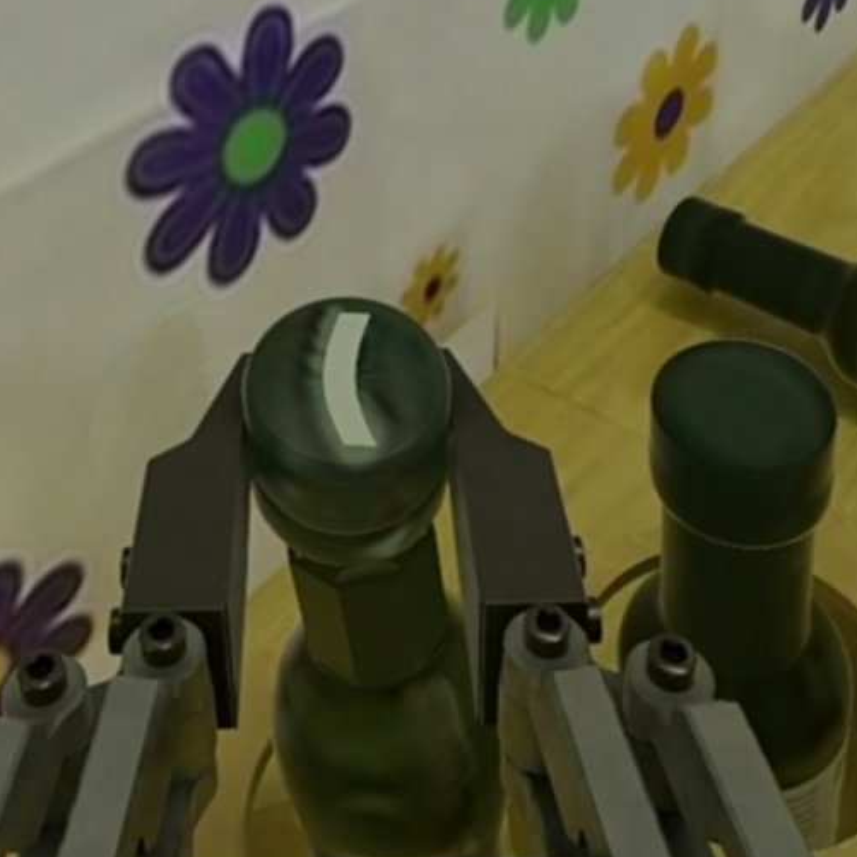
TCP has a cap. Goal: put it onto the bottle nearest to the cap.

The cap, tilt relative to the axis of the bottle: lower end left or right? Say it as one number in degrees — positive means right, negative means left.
-4
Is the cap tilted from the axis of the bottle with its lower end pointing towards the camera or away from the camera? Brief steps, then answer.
If it were straight, the cap would be seen about 42° from end-on
It's seen about 28° from end-on
Its upper end leans 42 - 28 = 14° towards the camera, so its lower end points away from the camera
=> Away
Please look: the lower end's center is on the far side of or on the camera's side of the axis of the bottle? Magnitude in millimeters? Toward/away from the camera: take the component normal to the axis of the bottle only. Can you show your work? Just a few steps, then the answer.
Lower end at (349, 475), bottle at (357, 521)
Gap along the axis ≈ 11.5 mm
Pushed straight on, it lands at (358, 522)
Its miss has a component of 1.7 px towards the camera
Scale that way ≈ 4.95 px/mm
Offset = 1.7 / 4.95 = 0.3 mm
=> 0.3 mm to the camera's side
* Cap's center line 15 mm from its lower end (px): (347, 426)
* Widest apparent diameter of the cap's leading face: 191 px
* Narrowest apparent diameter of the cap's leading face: 178 px
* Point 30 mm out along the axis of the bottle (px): (332, 391)
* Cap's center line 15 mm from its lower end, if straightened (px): (336, 409)
